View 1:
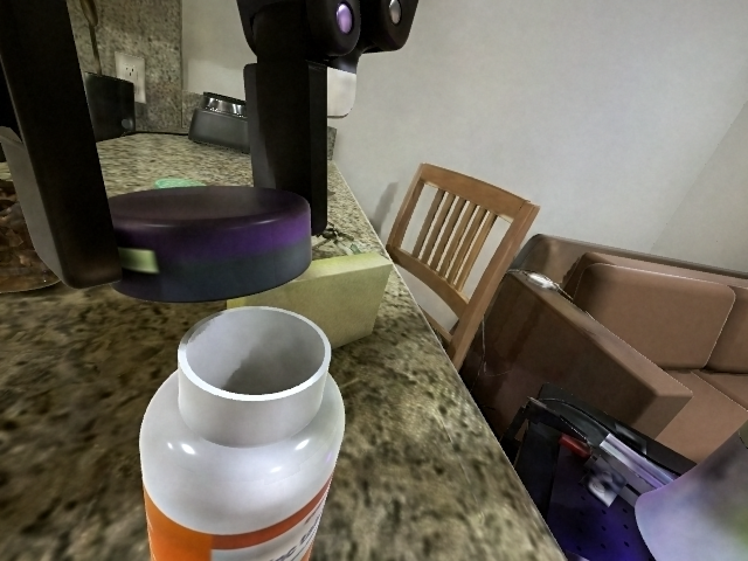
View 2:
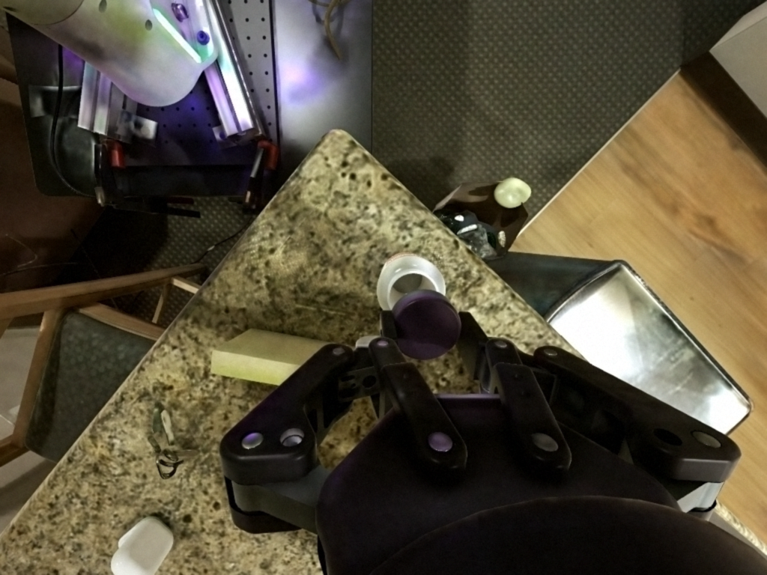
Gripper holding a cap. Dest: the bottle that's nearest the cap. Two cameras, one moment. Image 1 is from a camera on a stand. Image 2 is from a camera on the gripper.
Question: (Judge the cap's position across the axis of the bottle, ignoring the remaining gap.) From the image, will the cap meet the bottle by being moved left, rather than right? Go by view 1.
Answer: No
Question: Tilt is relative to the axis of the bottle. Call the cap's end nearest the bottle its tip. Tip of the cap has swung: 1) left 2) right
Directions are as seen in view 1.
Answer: 2
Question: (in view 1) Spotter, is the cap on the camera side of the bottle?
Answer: No
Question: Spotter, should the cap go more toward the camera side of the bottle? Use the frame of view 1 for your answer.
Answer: Yes
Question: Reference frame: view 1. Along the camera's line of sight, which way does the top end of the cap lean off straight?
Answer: Away from the camera
